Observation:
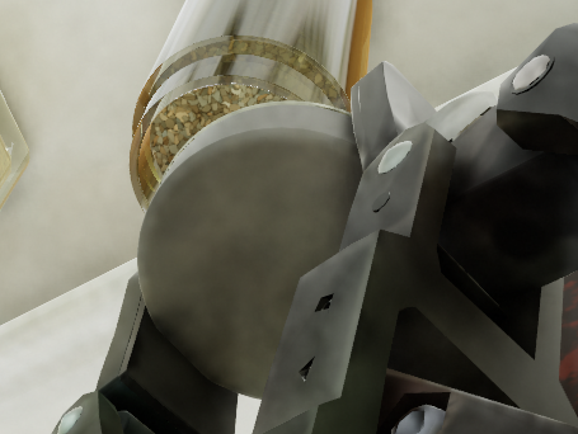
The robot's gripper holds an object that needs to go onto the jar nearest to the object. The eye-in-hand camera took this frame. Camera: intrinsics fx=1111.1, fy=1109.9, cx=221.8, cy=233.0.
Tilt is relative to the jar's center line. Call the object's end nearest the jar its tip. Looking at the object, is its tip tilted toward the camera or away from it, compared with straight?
away
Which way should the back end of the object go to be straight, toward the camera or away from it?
Away from the camera, by 9°.
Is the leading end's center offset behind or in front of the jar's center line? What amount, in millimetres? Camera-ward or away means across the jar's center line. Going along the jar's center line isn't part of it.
6.1 mm in front
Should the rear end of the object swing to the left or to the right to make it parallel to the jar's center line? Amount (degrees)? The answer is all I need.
2° right
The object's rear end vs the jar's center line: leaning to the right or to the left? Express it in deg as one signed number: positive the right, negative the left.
-2
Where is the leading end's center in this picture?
(293, 238)
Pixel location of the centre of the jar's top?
(235, 176)
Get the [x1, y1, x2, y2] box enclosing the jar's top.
[129, 75, 344, 267]
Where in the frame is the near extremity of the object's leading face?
(327, 103)
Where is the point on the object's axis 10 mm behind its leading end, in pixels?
(287, 265)
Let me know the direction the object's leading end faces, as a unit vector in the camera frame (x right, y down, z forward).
[0.15, -0.39, 0.91]
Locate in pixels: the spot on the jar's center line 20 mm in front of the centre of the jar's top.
(218, 235)
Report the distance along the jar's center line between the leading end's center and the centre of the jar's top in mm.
25.4 mm
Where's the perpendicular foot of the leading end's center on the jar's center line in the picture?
(213, 253)
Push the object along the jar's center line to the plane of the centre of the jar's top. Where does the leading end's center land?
(306, 162)
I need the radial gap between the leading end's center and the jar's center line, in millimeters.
13.3
